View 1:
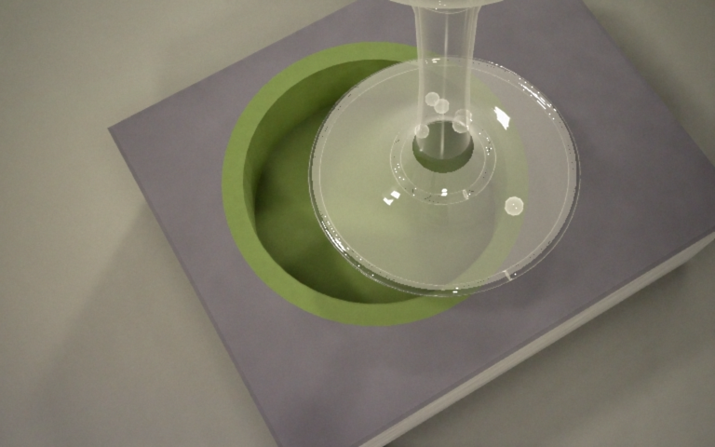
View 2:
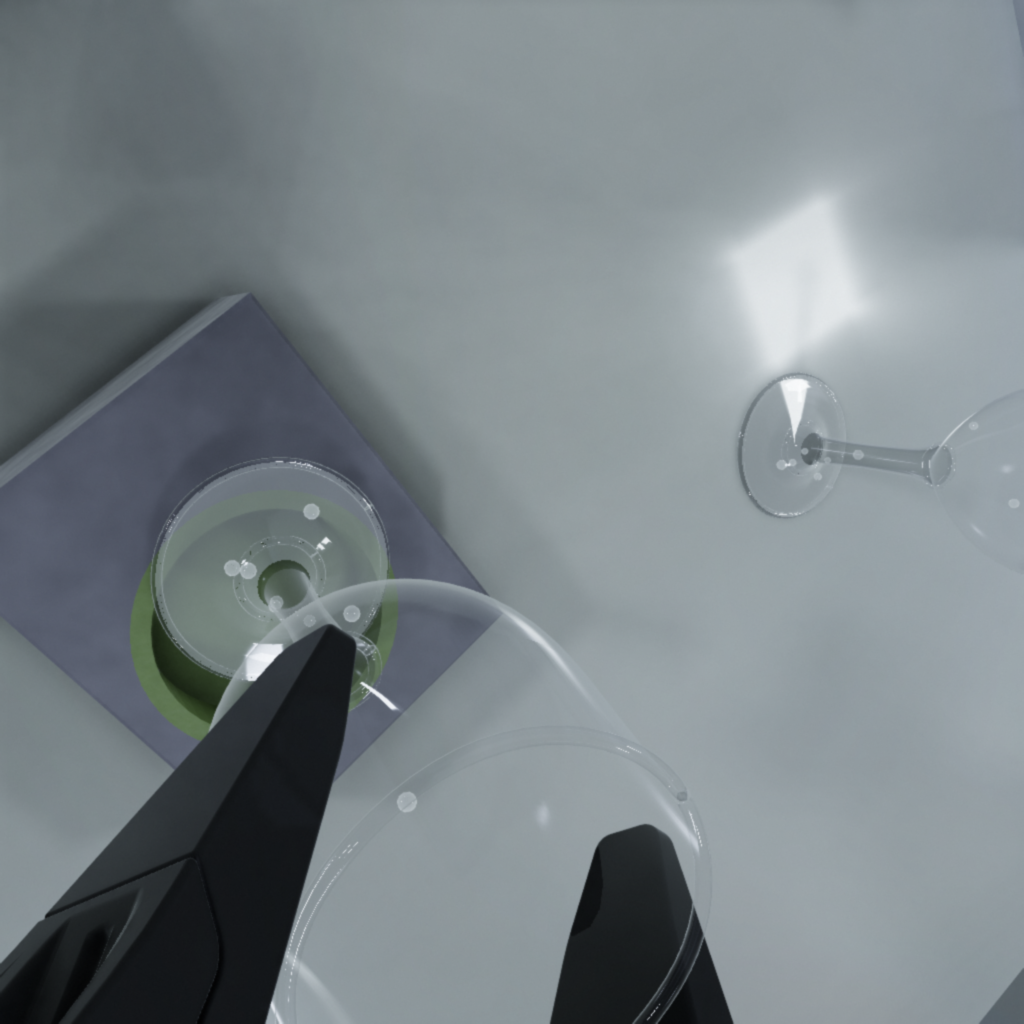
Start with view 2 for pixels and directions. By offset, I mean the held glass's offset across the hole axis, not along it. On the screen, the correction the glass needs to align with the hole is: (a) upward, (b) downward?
(b) downward
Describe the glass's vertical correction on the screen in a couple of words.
Move it down
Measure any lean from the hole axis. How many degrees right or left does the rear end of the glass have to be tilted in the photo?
4° right.
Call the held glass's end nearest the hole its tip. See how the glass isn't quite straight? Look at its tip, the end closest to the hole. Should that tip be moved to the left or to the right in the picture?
Left
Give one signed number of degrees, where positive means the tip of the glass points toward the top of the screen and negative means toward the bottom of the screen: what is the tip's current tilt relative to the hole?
5
